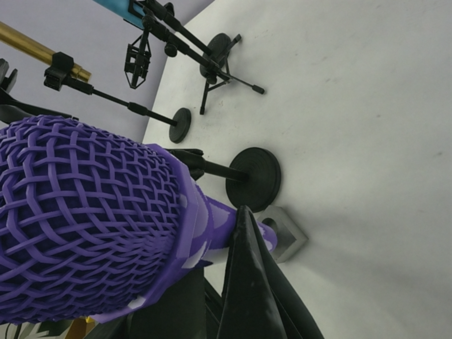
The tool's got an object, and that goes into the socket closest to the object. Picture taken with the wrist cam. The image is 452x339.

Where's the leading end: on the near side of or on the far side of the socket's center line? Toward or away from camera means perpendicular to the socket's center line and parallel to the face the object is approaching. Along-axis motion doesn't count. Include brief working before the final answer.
Leading end at (266, 239), socket at (268, 228)
Gap along the axis ≈ 12.2 mm
Pushed straight in, it lands at (272, 239)
Its miss has a component of 3.1 px to the near side
Scale that way ≈ 0.66 px/mm
Offset = 3.1 / 0.66 = 4.7 mm
Answer: near side

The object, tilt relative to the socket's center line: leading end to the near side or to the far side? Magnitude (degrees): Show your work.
If it were straight, the object would be seen about 36° from end-on
It's seen about 12° from end-on
Its rear end leans 36 - 12 = 24° to the near side, so its leading end points to the far side
Answer: far side, 24°

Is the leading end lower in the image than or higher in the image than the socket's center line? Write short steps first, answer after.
Leading end at (266, 239), socket at (268, 228)
Gap along the axis ≈ 12.2 mm
Pushed straight in, it lands at (272, 239)
Its miss has a component of 11.3 px toward the bottom of the picture
Scale that way ≈ 0.83 px/mm
Offset = 11.3 / 0.83 = 13.6 mm
Answer: lower
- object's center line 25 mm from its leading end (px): (262, 239)
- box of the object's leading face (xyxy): [256, 229, 277, 251]
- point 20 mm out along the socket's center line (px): (259, 228)
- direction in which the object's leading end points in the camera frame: [0.40, 0.35, 0.85]
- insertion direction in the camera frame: [0.73, 0.21, 0.65]
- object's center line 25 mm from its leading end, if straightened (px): (253, 240)
